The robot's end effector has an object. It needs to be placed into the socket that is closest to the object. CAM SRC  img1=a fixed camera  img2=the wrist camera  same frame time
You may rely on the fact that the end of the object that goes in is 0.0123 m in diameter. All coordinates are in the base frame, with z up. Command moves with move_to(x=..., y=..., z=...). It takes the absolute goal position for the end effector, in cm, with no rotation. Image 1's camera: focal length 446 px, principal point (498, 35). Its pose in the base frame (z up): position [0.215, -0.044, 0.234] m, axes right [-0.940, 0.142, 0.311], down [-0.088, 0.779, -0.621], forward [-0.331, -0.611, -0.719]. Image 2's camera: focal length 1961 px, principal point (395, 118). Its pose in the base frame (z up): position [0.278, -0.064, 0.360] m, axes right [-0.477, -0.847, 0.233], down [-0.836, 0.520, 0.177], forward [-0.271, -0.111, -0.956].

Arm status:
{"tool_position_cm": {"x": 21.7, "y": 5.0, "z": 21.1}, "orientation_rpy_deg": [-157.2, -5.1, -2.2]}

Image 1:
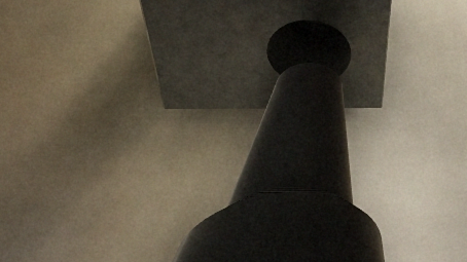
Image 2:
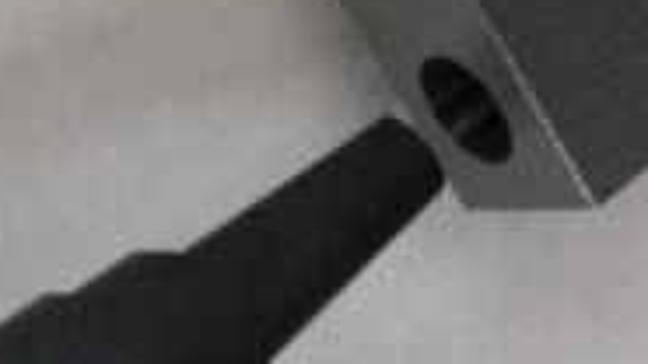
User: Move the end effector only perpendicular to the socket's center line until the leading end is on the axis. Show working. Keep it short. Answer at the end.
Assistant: Now at {"x": 21.7, "y": 5.0, "z": 21.1}
Move by {"x": 0.1, "y": -0.1, "z": 0.2}
x: 21.7 + 0.1 = 21.8
y: 5.0 - 0.1 = 4.9
z: 21.1 + 0.2 = 21.3
=> move_to(x=21.8, y=4.9, z=21.3)
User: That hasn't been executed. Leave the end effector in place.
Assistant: move_to(x=21.7, y=5.0, z=21.1)
